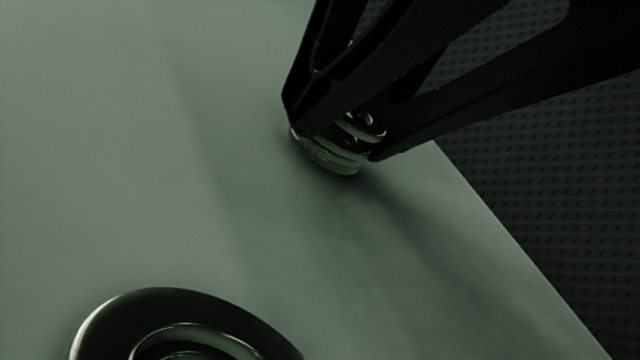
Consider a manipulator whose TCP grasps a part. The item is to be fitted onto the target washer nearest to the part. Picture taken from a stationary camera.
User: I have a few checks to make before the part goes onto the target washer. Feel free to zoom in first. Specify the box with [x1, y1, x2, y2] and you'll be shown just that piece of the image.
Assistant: [270, 50, 410, 190]
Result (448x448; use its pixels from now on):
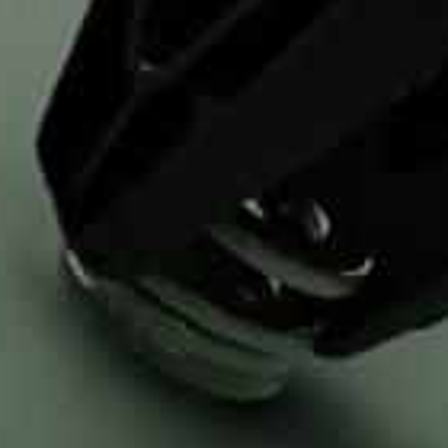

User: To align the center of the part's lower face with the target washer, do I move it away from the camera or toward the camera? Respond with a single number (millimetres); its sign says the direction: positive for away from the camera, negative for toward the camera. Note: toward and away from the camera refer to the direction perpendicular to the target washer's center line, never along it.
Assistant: 1

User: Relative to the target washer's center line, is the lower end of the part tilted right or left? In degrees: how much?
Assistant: Left, 5°

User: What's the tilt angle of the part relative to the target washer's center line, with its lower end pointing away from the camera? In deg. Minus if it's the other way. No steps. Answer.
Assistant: 3

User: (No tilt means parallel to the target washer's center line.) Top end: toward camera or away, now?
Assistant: toward
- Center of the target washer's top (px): [214, 251]
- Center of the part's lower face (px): [250, 205]
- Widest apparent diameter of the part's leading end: 269 px
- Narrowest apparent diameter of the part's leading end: 95 px
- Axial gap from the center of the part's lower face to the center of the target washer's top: 5 mm
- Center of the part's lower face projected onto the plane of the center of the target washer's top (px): [217, 256]
